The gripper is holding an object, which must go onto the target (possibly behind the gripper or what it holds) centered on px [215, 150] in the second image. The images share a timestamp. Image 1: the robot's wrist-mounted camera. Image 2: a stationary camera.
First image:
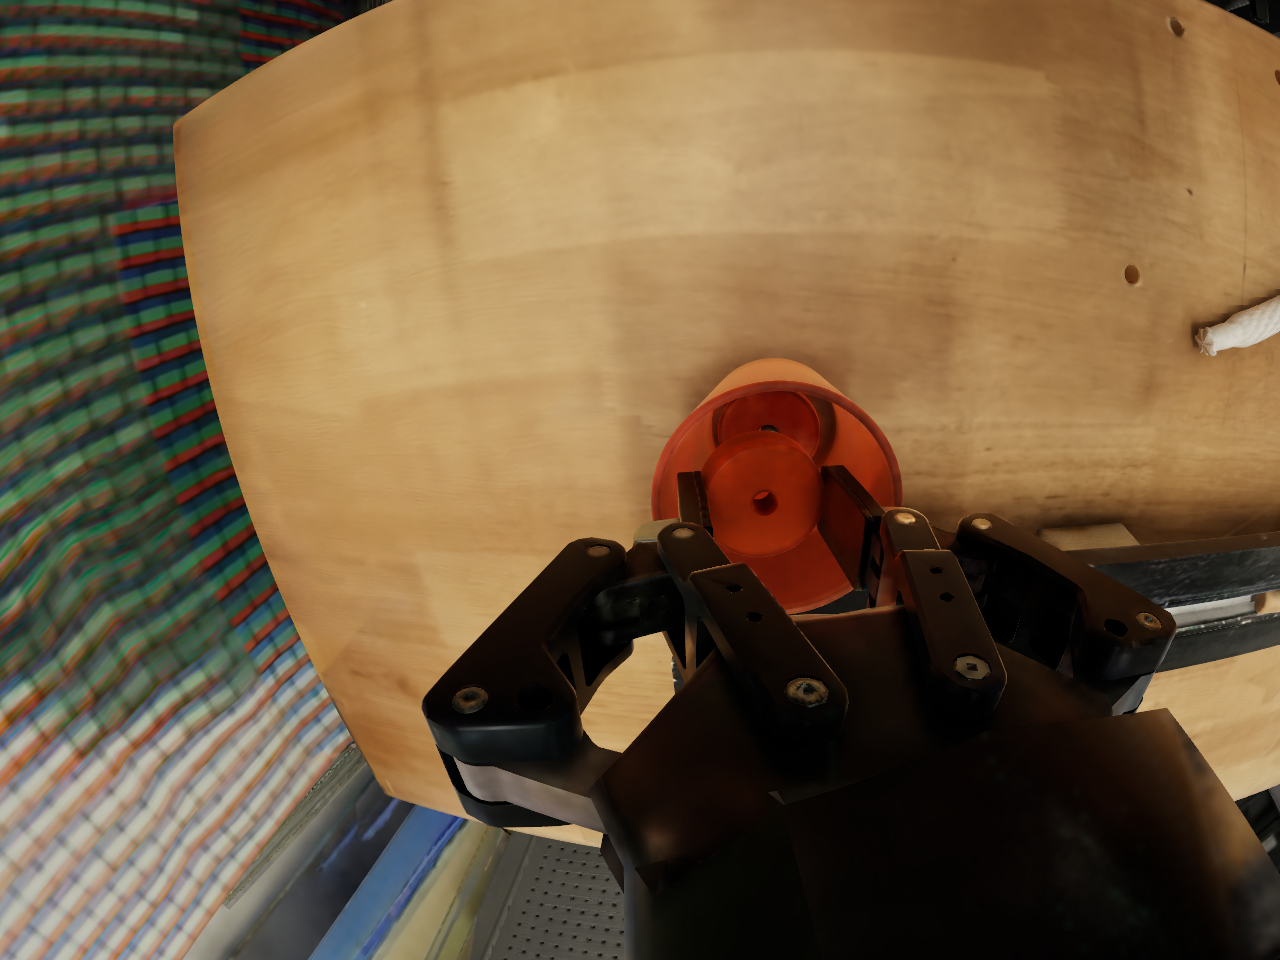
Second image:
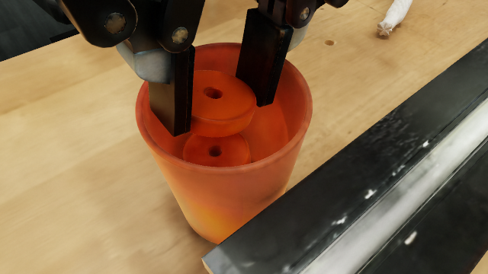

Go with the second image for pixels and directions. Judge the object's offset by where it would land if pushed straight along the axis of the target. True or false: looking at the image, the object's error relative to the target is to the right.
False
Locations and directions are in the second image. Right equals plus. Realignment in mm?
1 mm
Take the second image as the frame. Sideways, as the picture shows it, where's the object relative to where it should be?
Too far left
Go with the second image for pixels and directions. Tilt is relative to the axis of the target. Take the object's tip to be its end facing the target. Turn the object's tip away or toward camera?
away
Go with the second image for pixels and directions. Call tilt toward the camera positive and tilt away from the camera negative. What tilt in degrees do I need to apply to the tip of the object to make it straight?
-7.6°
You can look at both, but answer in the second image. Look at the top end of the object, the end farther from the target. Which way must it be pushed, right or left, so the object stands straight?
Left
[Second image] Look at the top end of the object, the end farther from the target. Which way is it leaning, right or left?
Right
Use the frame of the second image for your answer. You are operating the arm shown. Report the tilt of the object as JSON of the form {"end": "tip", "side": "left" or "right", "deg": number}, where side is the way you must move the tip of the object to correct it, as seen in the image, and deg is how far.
{"end": "tip", "side": "right", "deg": 9.8}
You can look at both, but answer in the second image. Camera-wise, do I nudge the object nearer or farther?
farther
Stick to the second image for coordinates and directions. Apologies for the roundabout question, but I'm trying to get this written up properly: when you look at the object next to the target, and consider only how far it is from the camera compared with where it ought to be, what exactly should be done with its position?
Move it farther from the camera
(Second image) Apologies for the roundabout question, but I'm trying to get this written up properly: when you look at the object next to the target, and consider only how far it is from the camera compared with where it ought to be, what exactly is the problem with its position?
It's too close to the camera
